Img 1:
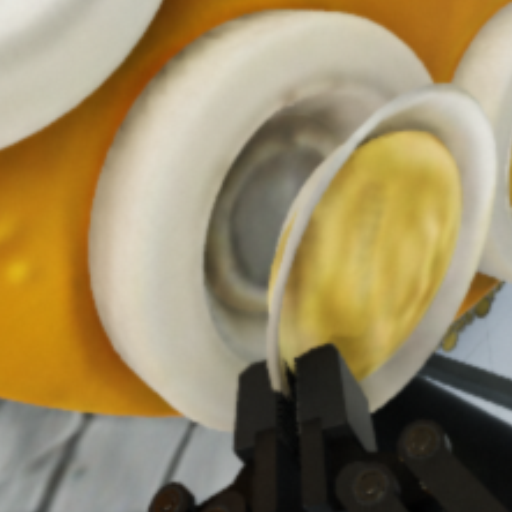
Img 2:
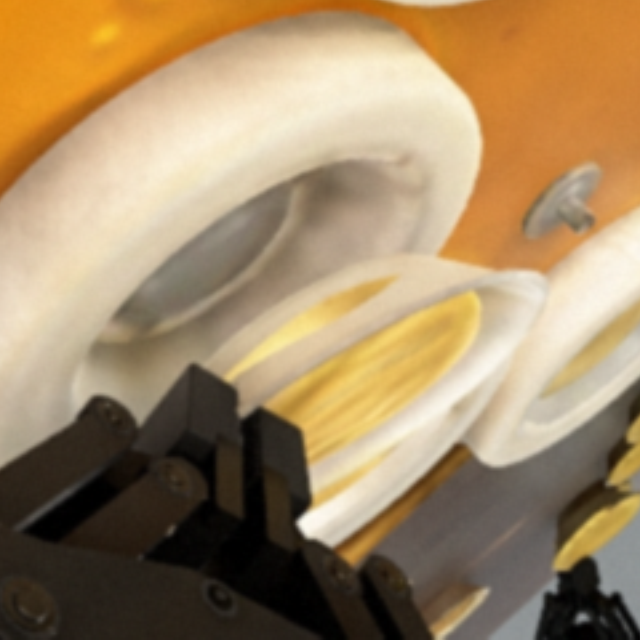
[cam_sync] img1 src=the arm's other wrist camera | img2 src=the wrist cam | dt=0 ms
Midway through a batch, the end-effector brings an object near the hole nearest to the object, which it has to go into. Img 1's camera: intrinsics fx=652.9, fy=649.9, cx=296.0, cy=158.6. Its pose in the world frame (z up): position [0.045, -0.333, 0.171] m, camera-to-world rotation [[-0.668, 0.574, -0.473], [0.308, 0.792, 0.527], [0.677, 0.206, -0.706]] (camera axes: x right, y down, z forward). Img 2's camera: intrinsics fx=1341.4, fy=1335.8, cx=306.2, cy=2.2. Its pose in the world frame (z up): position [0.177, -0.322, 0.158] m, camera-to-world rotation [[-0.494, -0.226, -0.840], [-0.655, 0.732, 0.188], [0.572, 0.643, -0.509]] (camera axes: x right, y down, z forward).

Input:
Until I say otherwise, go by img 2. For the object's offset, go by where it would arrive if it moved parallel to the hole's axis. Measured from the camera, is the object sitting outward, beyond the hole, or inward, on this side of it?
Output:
Inward
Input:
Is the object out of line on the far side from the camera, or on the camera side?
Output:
On the camera side, 5 mm.
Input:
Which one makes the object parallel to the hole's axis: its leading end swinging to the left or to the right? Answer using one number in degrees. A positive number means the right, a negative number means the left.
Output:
-6
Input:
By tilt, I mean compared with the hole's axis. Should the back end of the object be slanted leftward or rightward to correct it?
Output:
It should be slanted rightward.
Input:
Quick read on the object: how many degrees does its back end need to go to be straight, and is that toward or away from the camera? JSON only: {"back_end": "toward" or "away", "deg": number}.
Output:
{"back_end": "toward", "deg": 3}
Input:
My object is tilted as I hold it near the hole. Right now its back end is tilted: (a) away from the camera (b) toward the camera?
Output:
a
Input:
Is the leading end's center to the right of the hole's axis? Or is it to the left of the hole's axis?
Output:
Right
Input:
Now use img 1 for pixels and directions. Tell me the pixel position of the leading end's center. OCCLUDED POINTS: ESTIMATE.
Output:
(348, 236)
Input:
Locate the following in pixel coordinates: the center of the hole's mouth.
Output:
(324, 231)
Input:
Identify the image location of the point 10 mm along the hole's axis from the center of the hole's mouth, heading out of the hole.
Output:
(355, 244)
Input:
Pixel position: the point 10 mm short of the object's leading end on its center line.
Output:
(385, 253)
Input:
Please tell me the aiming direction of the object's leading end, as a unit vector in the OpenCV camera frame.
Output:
[-0.71, -0.30, 0.64]
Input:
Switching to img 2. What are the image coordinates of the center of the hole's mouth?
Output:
(252, 305)
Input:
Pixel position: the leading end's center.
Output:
(309, 337)
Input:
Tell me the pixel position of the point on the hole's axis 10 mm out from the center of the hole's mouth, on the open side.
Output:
(285, 350)
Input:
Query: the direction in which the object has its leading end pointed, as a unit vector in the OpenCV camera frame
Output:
[-0.49, -0.73, 0.48]
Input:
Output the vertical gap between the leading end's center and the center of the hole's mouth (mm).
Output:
13
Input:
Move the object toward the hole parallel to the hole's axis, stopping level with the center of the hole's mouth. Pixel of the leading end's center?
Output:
(266, 280)
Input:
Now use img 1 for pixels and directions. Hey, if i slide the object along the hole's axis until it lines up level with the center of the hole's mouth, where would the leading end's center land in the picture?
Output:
(309, 220)
